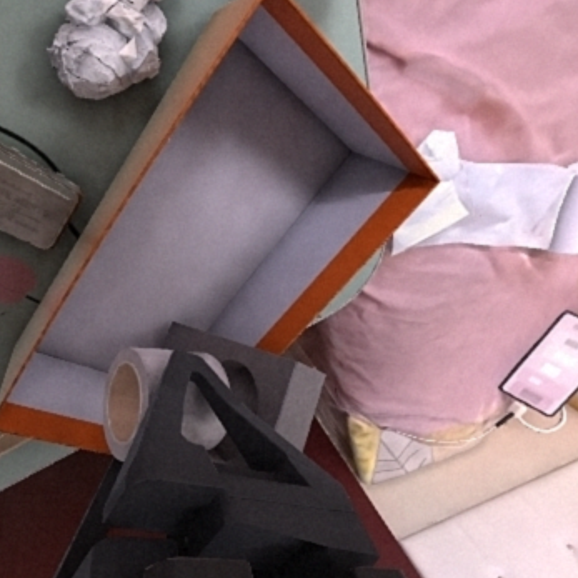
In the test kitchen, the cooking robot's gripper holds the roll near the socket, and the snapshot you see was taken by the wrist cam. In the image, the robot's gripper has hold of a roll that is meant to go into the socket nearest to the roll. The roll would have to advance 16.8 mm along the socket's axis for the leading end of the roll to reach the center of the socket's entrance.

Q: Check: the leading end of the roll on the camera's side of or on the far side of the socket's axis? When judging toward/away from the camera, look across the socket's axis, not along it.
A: Camera's side

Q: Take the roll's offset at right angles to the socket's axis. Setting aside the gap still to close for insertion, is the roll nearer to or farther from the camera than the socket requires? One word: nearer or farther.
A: nearer

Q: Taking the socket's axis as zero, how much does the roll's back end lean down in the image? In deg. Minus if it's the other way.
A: 14

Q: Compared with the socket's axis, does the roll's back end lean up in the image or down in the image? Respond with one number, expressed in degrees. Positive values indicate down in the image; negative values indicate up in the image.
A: 14
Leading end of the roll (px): (201, 399)
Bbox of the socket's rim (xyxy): [191, 359, 258, 462]
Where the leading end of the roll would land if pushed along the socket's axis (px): (226, 406)
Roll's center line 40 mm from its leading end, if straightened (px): (133, 377)
